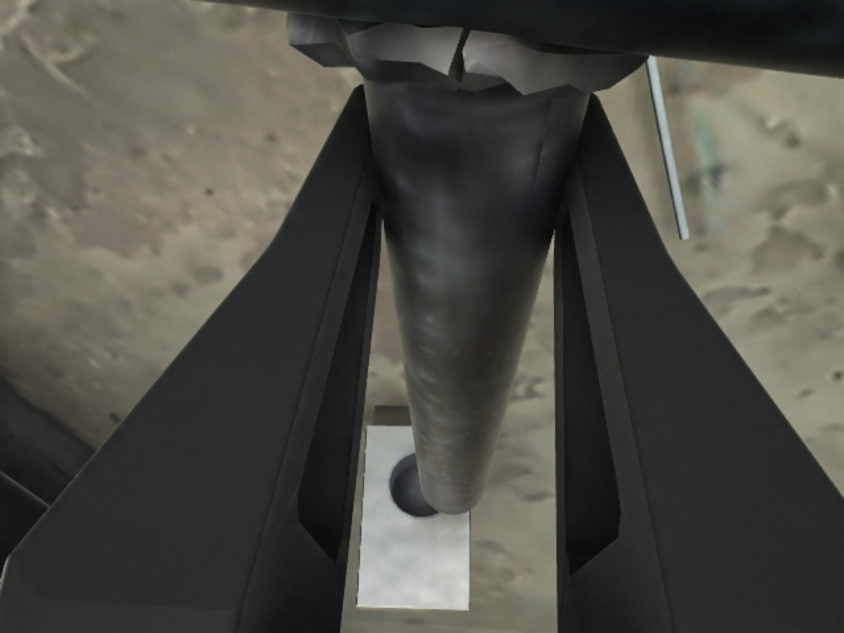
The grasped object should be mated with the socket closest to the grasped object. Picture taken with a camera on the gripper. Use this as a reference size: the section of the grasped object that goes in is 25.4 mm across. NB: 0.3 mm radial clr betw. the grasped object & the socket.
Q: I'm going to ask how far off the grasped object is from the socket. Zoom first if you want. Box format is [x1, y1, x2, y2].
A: [360, 400, 550, 590]
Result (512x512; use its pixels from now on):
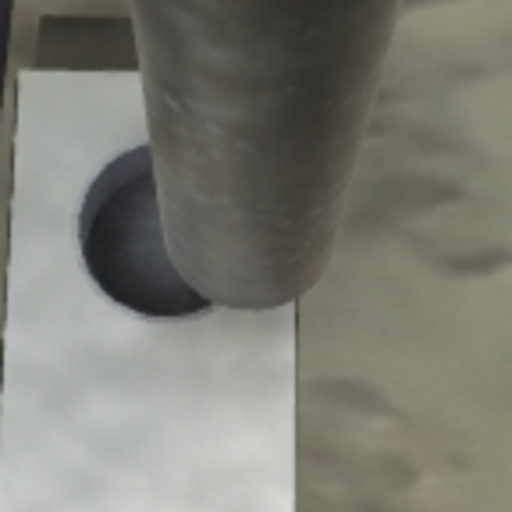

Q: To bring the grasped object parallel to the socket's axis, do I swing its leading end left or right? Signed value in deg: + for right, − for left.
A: 0

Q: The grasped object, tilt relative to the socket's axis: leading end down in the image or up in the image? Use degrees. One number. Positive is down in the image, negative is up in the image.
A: -1

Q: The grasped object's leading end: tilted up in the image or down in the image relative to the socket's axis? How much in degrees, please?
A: Up, 1°

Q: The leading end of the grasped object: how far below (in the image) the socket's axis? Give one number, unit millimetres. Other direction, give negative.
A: 1.8

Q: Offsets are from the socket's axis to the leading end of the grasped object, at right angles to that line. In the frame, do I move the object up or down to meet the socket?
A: up

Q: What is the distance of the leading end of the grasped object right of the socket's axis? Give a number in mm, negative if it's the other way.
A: 12.3

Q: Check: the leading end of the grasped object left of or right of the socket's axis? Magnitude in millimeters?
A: Right, 12.3 mm

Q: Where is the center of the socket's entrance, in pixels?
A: [166, 228]

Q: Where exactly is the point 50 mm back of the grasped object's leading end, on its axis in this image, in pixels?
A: [257, 148]

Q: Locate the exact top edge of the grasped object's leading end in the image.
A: [249, 133]

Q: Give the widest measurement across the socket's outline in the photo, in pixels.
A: 176 px

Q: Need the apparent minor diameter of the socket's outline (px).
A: 173 px

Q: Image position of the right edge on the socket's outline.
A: [254, 227]

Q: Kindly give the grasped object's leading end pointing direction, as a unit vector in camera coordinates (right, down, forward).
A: [0.02, 0.36, 0.93]

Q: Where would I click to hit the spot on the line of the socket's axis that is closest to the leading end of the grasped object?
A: [164, 209]

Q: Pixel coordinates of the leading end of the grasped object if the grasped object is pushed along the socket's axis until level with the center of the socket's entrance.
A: [249, 239]

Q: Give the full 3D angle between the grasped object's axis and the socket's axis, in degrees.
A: 1°
